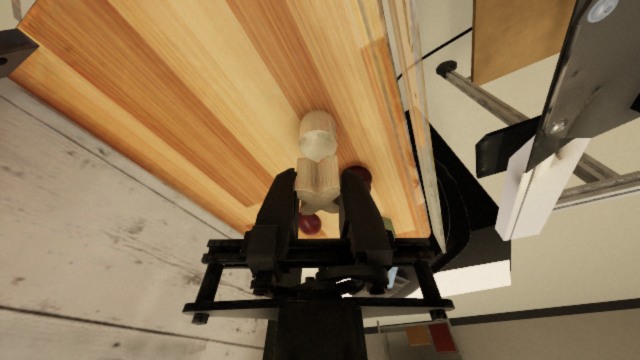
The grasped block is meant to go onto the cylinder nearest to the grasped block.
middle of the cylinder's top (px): [318, 146]
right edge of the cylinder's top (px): [337, 146]
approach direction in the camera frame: [-0.01, -0.70, 0.71]
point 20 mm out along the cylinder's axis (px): [318, 163]
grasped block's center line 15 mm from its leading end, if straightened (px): [319, 188]
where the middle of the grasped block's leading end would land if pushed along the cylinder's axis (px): [318, 144]
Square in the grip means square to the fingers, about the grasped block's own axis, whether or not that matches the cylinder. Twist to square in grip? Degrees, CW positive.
+6.6°
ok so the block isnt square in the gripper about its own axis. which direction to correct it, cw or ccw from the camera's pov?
cw
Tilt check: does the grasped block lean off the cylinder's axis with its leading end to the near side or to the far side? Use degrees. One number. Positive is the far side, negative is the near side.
-4.2
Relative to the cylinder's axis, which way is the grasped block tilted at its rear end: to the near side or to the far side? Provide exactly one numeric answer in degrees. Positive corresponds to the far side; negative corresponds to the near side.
4.2
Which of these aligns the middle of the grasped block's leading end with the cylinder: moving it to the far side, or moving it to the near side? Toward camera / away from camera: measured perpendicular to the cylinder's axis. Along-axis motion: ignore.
far side
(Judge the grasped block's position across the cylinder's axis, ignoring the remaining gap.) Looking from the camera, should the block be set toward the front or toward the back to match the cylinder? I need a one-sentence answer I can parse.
It should be set toward the back.
